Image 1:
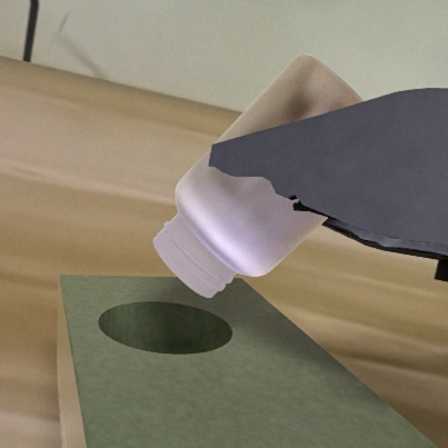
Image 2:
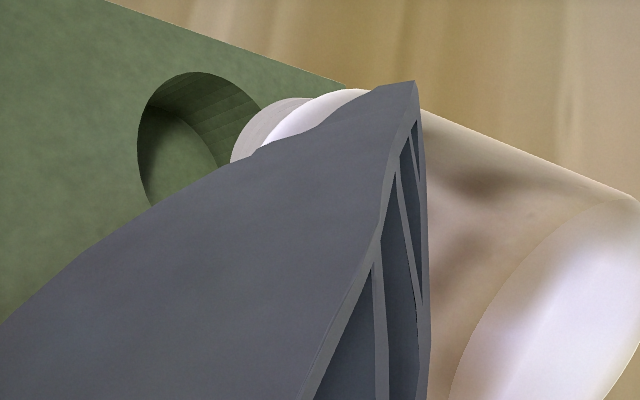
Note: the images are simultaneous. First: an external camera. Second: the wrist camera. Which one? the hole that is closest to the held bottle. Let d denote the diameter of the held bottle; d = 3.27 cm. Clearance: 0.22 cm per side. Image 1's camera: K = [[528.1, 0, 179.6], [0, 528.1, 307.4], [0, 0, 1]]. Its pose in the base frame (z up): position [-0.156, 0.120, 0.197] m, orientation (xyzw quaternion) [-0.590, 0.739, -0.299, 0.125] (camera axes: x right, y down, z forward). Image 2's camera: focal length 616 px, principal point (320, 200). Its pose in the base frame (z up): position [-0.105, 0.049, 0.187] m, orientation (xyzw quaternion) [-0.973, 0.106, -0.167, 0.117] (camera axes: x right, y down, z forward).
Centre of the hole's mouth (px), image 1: (165, 324)
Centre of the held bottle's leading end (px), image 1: (183, 267)
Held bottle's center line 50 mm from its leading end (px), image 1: (329, 123)
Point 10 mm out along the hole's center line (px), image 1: (169, 290)
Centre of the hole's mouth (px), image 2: (222, 167)
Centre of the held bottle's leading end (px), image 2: (288, 161)
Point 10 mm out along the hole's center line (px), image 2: (260, 154)
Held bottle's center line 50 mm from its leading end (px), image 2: (523, 318)
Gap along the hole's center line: 16.8 mm
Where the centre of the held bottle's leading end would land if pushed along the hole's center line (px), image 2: (221, 183)
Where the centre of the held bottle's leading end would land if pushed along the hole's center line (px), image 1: (177, 325)

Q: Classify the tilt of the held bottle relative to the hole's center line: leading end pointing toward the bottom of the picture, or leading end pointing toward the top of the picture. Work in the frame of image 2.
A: Up

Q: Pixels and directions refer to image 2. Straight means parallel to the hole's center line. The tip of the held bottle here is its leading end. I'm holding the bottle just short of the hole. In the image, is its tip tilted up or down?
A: Up

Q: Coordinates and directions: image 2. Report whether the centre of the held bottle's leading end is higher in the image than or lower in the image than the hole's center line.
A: Lower

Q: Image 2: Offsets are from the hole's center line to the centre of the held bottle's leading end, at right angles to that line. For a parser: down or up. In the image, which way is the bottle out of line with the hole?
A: down

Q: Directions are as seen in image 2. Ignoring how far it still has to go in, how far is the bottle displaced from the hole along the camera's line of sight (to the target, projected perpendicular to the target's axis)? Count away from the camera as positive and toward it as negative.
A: -1.6 mm

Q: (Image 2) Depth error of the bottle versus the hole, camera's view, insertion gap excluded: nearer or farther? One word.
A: nearer

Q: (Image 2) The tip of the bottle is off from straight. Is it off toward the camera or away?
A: away

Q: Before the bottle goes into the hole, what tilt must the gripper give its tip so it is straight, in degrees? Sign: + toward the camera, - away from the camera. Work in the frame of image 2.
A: +26°

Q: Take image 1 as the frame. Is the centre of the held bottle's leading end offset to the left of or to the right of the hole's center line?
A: Right
